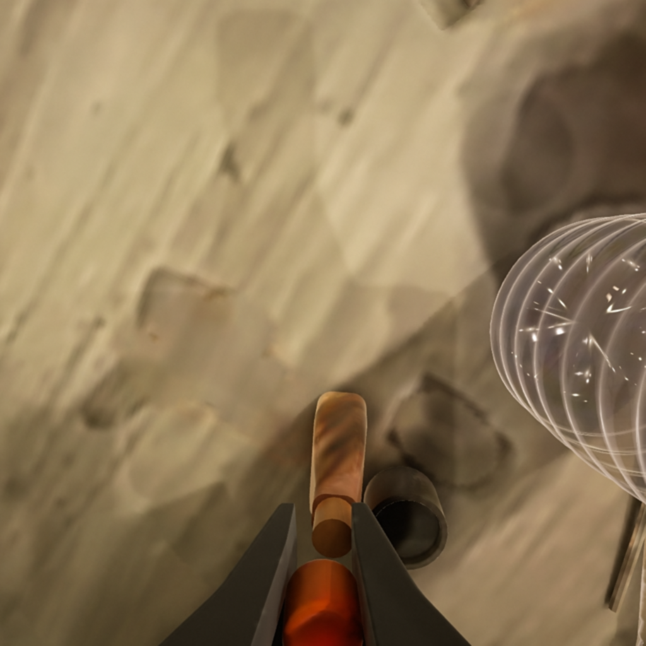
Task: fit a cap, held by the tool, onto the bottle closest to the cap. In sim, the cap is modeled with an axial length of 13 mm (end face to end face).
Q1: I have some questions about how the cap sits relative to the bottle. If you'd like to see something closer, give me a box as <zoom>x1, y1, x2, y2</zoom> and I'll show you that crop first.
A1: <zoom>170, 386, 430, 646</zoom>
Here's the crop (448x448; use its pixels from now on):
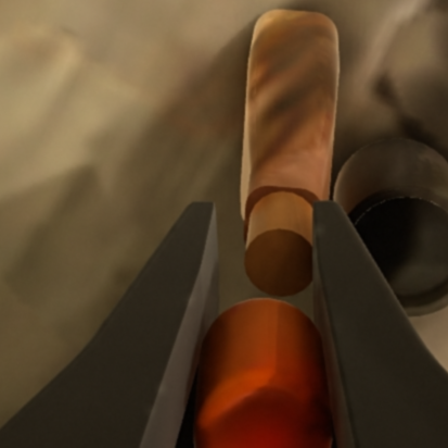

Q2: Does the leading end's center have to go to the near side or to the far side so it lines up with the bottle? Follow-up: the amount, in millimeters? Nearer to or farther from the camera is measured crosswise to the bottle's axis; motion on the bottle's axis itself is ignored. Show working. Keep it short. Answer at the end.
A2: Leading end at [262, 354], bottle at [280, 263]
Gap along the axis ≈ 22.3 mm
Pushed straight on, it lands at [273, 232]
Its miss has a component of 29.7 px to the near side
Scale that way ≈ 7.33 px/mm
Offset = 29.7 / 7.33 = 4.1 mm
=> 4.1 mm to the far side

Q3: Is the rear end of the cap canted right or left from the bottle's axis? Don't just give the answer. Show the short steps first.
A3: Leading end at [262, 354]
10 mm back along its center line: [262, 419]
If it were straight, that would be at [256, 431]
The difference has a component of 5.5 px right
At about 11.31 px/mm, that's 5.5 / 11.31 = 0.5 mm
Its rear end leans asin(0.5 / 10) = 3° that way, so its leading end points left
=> Right

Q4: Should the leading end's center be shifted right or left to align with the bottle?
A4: Right

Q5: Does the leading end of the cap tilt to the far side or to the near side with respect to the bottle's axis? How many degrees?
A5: 7° to the far side

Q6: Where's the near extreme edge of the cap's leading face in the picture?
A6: [267, 292]

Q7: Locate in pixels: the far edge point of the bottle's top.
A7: [278, 296]

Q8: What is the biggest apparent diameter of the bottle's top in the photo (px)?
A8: 73

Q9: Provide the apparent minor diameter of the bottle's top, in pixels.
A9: 67

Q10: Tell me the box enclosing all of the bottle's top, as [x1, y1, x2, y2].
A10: [243, 228, 317, 296]

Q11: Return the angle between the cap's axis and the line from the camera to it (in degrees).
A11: 30

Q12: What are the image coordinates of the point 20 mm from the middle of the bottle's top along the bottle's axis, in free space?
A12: [273, 375]

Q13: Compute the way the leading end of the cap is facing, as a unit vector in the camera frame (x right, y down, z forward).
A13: [0.00, -0.04, 1.00]
